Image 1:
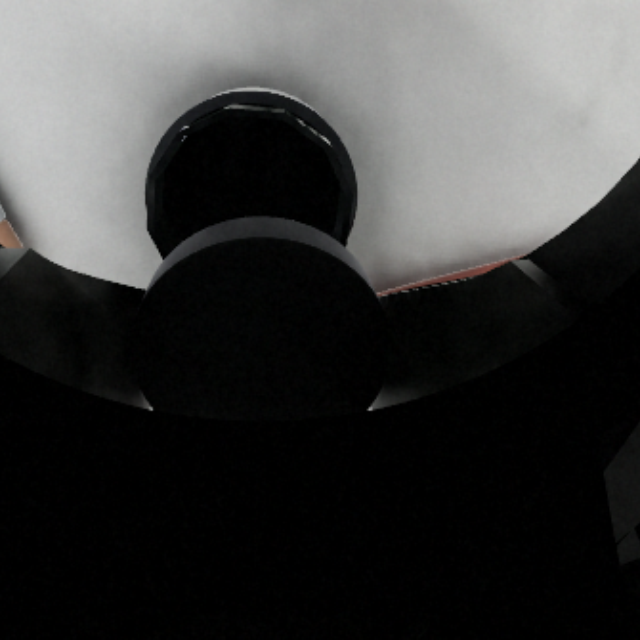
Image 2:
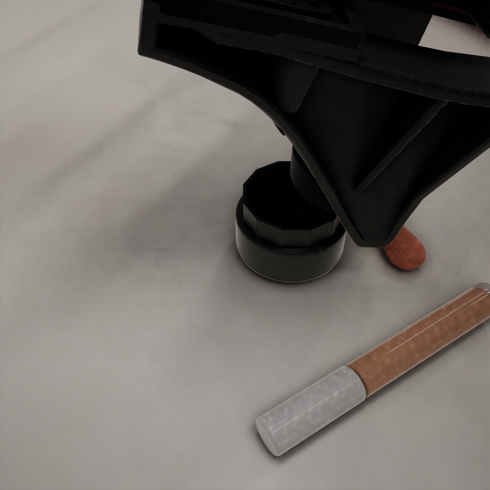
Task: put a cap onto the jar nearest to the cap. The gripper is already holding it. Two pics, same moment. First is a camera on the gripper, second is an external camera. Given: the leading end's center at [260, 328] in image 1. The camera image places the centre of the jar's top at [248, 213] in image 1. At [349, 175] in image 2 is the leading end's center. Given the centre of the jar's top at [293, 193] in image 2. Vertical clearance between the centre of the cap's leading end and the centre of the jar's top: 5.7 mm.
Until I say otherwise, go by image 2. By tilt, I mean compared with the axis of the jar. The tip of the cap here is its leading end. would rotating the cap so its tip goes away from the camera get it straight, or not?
yes
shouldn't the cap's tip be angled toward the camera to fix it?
no
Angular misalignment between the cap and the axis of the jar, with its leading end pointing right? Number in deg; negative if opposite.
-1
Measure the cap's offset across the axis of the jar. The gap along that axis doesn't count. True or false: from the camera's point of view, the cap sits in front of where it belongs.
False
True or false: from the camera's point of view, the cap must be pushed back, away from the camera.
False
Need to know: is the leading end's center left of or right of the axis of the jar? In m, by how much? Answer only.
right, 0.0210 m
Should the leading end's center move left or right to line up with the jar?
left
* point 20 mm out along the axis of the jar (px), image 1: [243, 246]
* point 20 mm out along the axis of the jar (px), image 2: [297, 153]
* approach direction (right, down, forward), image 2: [0.00, 0.67, 0.74]
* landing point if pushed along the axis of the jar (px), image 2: [347, 186]
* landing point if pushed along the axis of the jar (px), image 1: [261, 316]
